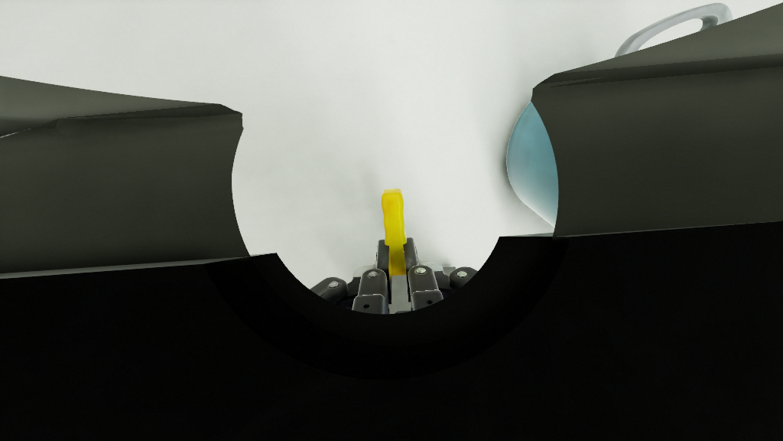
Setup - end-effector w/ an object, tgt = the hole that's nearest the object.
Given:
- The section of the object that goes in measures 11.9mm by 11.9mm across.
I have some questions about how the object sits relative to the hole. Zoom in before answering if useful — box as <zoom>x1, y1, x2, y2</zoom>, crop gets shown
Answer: <zoom>300, 190, 490, 380</zoom>
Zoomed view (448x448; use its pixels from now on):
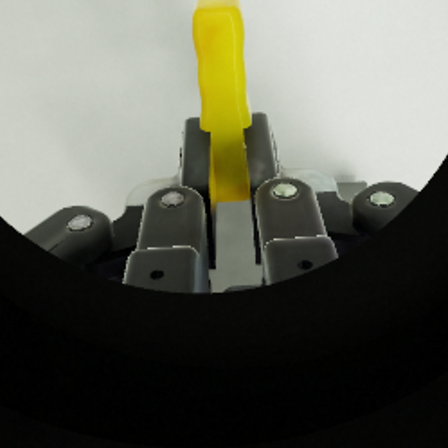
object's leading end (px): (231, 193)
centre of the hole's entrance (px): (250, 304)
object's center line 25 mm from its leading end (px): (225, 109)
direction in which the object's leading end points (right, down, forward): [0.08, 0.91, 0.40]
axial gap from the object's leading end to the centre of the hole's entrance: 34.5 mm
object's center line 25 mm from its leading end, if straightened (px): (224, 109)
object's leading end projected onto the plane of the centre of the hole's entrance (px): (240, 296)
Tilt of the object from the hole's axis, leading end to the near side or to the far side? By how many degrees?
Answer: 0°
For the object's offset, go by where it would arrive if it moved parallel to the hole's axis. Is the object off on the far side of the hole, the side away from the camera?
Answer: Yes
